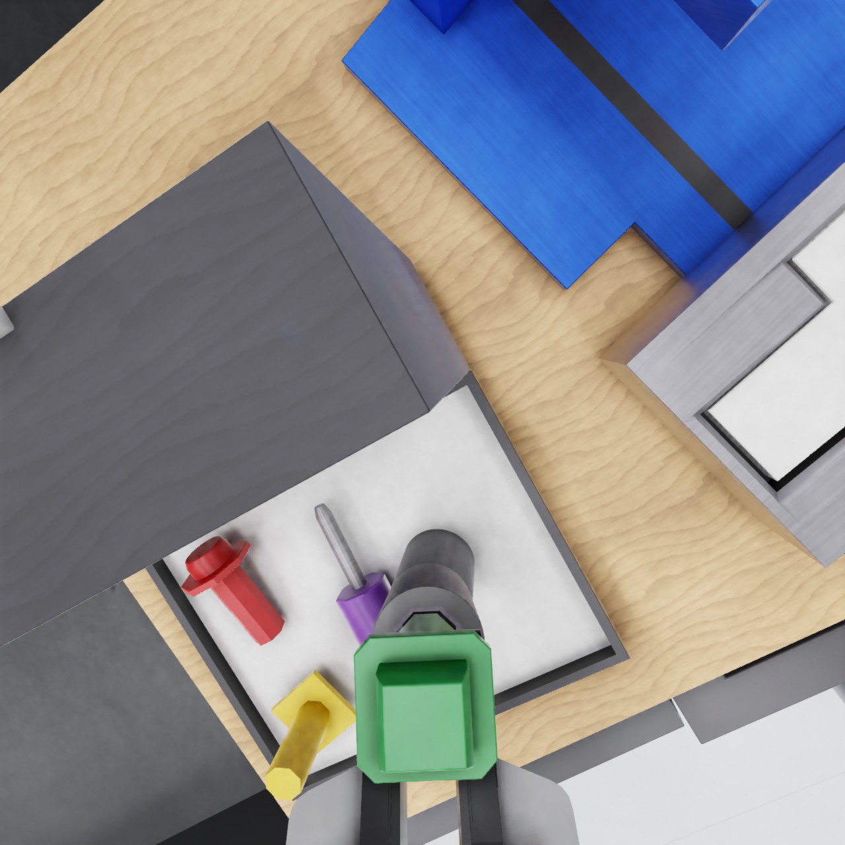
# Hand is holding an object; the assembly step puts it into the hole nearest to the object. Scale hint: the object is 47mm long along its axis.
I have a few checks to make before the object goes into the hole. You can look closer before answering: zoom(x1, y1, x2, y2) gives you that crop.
zoom(360, 580, 540, 760)
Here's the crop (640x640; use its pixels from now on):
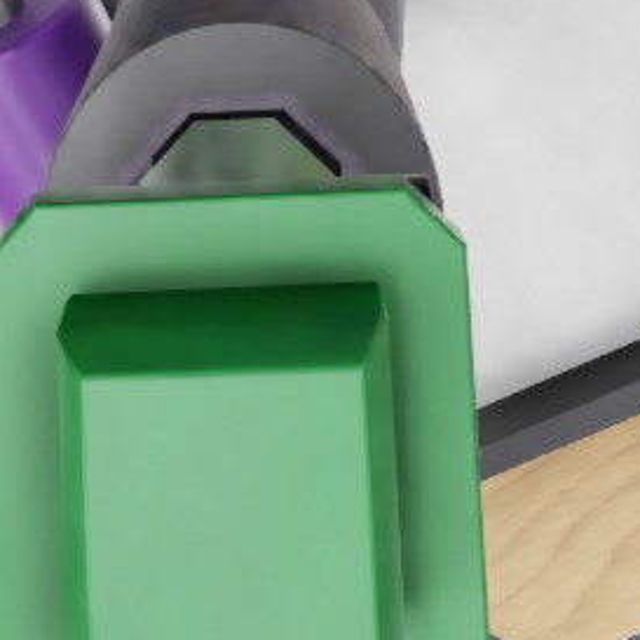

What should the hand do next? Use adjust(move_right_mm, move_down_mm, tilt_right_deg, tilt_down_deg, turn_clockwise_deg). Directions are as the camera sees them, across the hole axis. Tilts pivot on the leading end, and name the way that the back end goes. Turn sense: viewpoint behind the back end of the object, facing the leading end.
adjust(0.1, 3.2, 0, -1, 0)
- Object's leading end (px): (238, 219)
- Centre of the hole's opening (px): (242, 228)
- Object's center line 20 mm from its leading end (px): (235, 319)

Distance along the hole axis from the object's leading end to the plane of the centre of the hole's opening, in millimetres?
Unclear when looking along the axis: about 0 to 15 mm. A side view would help.
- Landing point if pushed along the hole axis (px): (240, 181)
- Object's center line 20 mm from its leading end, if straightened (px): (234, 312)
